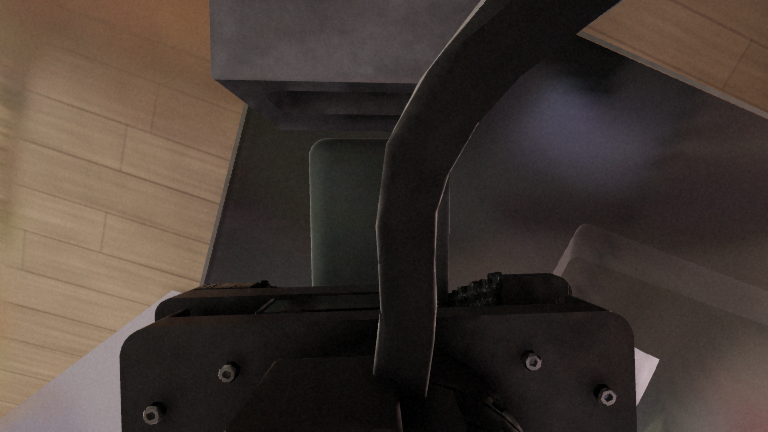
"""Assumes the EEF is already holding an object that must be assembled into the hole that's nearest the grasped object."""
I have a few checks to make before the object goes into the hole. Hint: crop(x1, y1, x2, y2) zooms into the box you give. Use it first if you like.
crop(220, 0, 550, 330)
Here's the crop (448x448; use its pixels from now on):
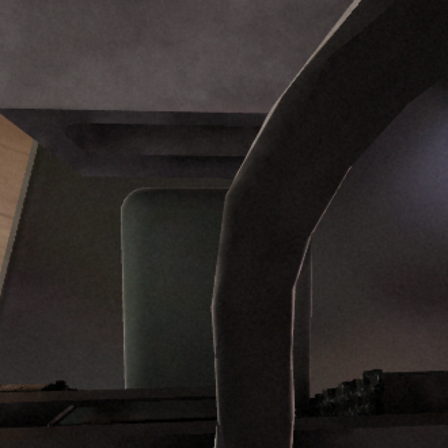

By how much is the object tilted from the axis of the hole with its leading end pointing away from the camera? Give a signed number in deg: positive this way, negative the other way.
-1.2

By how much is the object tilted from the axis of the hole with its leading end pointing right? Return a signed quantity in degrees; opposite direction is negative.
-0.4

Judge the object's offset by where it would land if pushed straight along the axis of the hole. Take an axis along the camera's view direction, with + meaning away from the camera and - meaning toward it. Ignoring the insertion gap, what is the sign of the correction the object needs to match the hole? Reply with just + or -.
-

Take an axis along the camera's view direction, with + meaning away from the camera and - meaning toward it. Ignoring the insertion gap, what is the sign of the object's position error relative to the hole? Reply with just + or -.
+
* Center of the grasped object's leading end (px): (217, 190)
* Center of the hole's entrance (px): (177, 141)
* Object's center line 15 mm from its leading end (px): (217, 232)
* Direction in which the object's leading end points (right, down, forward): [0.00, -1.00, -0.08]
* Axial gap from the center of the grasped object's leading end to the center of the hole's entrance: 13.7 mm
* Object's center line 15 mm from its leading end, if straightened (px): (217, 232)
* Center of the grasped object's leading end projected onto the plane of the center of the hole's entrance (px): (217, 151)
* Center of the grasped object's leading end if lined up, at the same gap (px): (177, 183)
